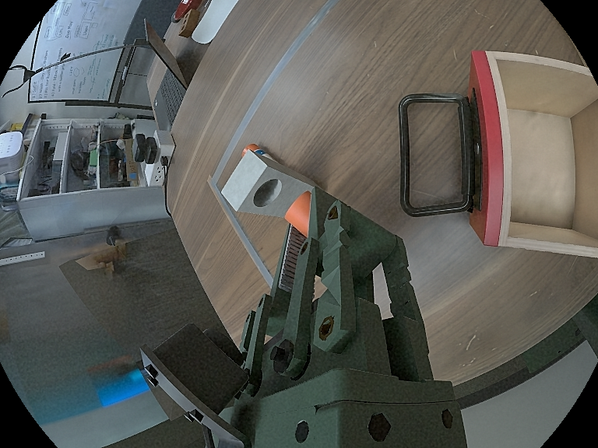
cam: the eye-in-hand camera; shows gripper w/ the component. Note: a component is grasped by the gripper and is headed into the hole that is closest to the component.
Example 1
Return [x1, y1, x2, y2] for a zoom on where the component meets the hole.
[240, 140, 340, 240]
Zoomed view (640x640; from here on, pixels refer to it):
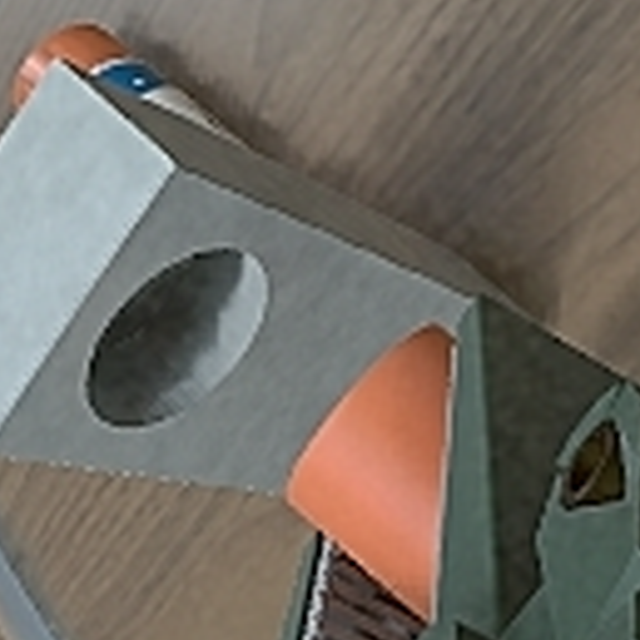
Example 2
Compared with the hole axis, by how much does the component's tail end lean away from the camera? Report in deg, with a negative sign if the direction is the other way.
14
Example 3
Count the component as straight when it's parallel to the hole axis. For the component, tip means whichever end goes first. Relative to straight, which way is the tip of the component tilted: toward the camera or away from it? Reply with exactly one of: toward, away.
toward
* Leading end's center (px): x=364, y=414
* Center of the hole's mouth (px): x=178, y=340
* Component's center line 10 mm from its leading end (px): x=428, y=468
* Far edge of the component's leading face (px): x=378, y=434
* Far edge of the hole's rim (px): x=221, y=379
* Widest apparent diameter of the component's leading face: 232 px
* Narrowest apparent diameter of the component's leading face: 51 px
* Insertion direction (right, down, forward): [-0.65, -0.66, 0.39]
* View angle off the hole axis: 56 degrees
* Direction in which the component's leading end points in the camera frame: [-0.75, -0.65, 0.16]
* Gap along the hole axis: 26 mm
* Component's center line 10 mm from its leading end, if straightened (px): x=421, y=468
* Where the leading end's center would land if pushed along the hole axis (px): x=230, y=286
